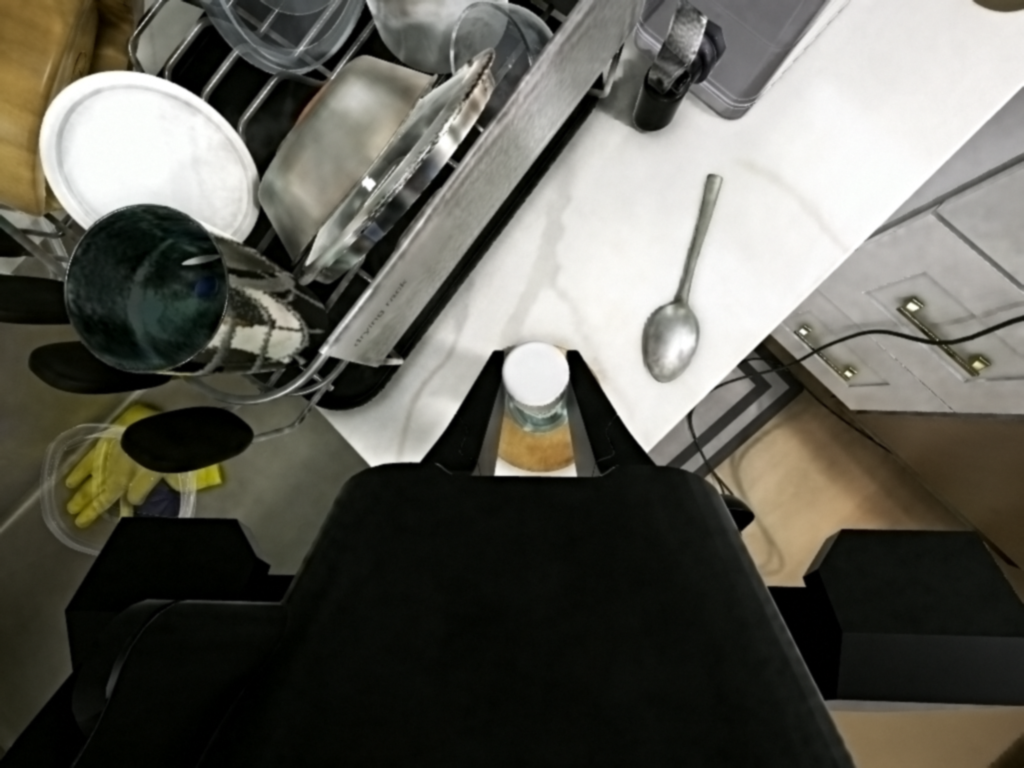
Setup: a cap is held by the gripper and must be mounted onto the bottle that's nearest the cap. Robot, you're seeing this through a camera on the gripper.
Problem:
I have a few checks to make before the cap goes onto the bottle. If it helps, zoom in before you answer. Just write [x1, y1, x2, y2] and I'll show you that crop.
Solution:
[460, 310, 590, 440]
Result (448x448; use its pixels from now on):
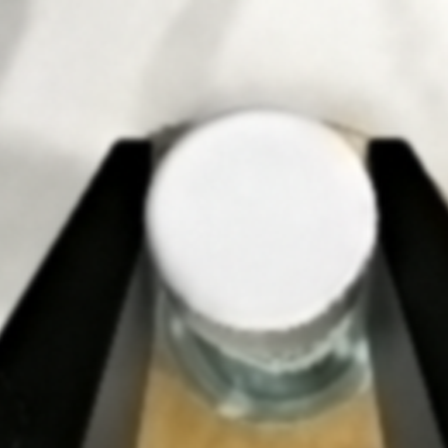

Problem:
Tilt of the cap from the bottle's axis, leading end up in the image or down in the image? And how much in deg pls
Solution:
down, 7.1°

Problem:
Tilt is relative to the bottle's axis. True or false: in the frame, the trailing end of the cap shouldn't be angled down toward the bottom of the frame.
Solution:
False

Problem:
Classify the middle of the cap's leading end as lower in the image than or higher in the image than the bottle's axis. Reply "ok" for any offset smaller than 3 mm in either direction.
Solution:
higher

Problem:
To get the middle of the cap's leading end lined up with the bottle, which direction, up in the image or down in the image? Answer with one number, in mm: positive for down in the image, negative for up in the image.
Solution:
4.9

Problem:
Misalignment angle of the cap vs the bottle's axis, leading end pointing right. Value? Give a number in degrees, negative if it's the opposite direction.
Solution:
-0.3

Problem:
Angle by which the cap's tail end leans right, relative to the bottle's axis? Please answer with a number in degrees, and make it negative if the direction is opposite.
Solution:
0.3
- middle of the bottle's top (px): (273, 299)
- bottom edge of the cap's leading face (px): (262, 357)
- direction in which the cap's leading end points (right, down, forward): [0.07, 0.17, 0.98]

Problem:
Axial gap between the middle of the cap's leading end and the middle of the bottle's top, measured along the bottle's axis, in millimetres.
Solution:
Hard to tell from nearly end-on: probably 14 to 33 mm. A look from the side would help.
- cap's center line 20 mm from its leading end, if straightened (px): (259, 243)
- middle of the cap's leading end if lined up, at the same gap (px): (272, 297)
